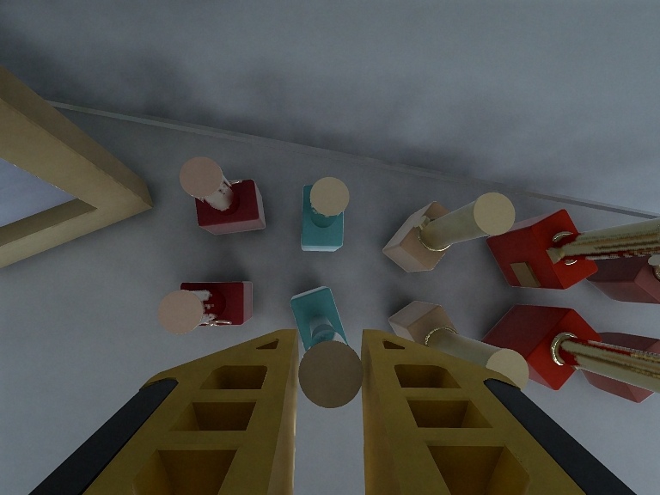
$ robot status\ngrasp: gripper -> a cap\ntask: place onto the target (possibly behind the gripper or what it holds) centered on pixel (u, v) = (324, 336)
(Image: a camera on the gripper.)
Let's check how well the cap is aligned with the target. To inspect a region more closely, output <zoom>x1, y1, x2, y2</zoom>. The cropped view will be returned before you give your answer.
<zoom>280, 300, 380, 400</zoom>
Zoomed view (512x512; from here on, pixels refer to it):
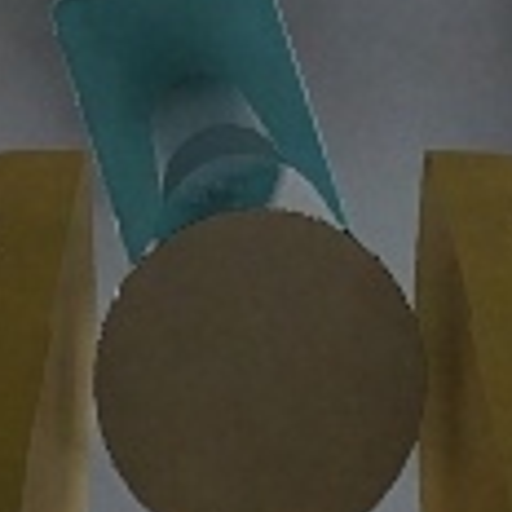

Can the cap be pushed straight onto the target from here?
Not yet. Swing the cap's back end 3° right and 4° down in the image, pivoting on its leading end. Move the cap 1 mm left and 3 mm up in the image. Then slide it straight on.

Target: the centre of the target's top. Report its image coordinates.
(227, 190)

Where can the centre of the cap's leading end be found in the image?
(244, 245)

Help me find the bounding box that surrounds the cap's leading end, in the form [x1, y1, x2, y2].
[155, 154, 334, 339]

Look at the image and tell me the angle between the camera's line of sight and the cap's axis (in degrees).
7

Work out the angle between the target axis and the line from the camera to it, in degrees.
10

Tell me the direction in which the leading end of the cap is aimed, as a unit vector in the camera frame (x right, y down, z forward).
[-0.02, 0.16, 0.99]

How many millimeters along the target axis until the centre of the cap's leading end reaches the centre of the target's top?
Can't tell exactly when looking along the axis: roughly 1 to 15 mm. A side view would settle it.

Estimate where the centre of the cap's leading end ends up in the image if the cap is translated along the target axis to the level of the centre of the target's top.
(241, 236)
